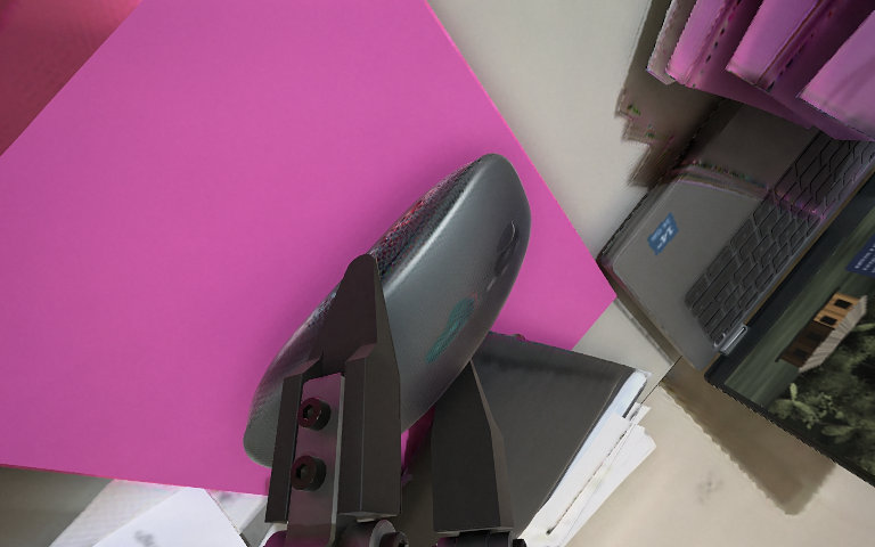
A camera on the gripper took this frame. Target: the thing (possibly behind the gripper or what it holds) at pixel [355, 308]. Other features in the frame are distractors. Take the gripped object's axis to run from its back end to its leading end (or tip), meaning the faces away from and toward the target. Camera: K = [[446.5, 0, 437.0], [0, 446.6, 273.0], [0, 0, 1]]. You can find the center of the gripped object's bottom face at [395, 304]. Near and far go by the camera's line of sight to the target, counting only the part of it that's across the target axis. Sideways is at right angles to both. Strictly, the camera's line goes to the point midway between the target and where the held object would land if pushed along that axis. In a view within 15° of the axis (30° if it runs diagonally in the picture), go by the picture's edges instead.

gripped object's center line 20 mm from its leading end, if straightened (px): [428, 339]
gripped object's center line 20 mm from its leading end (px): [434, 339]
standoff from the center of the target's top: 9 mm
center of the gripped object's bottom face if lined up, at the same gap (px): [367, 322]

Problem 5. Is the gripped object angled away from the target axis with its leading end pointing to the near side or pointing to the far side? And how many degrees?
near side, 5°

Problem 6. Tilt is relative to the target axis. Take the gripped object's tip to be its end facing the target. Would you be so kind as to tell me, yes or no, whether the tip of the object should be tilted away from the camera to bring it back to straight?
Yes

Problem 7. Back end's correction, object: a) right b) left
b

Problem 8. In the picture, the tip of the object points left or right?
left
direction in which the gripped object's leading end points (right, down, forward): [-0.62, -0.46, 0.63]
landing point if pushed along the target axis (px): [382, 291]

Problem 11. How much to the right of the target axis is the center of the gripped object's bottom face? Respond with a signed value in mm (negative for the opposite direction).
+10
